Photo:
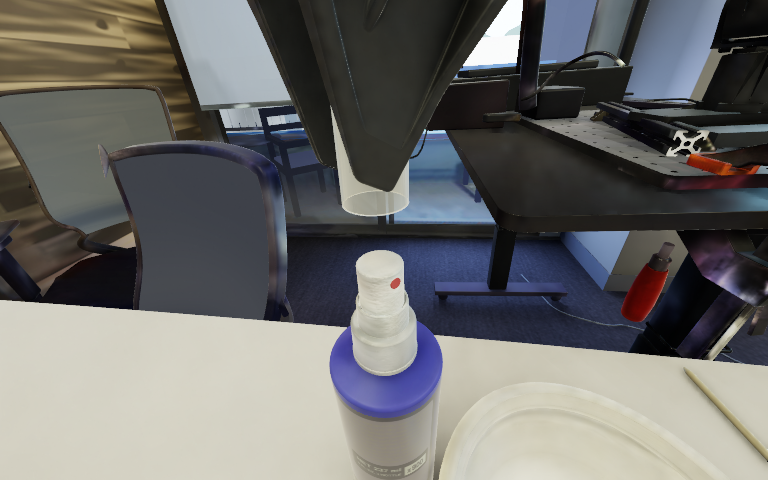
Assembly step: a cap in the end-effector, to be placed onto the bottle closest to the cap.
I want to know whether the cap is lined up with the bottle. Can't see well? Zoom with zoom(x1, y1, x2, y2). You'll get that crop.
zoom(310, 170, 430, 290)
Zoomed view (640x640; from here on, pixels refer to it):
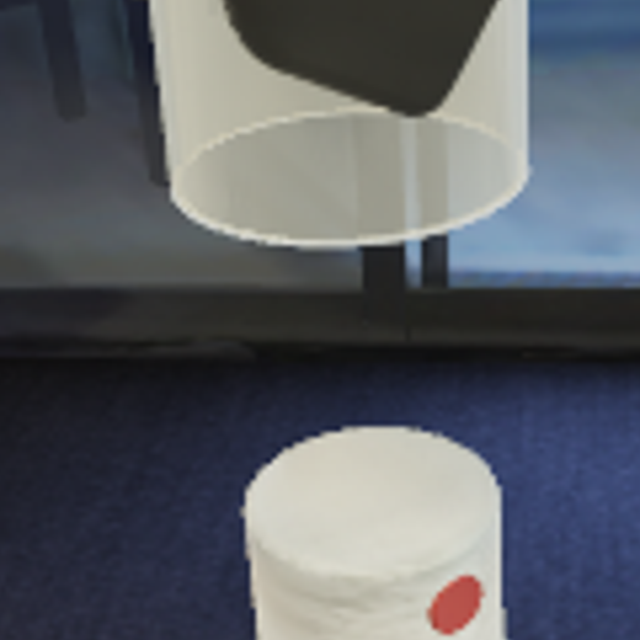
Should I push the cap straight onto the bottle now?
Not yet. Shift the cap 3.4 mm closer to the camera. Then guide it straight on.
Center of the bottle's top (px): (371, 490)
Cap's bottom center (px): (349, 172)
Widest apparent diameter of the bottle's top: 258 px
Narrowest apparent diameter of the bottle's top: 146 px
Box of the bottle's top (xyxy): [243, 422, 500, 570]
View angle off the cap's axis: 68°
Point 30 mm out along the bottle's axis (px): (339, 59)
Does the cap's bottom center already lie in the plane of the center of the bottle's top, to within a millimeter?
No
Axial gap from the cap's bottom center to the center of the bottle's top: 21.6 mm
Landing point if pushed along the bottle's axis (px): (371, 462)
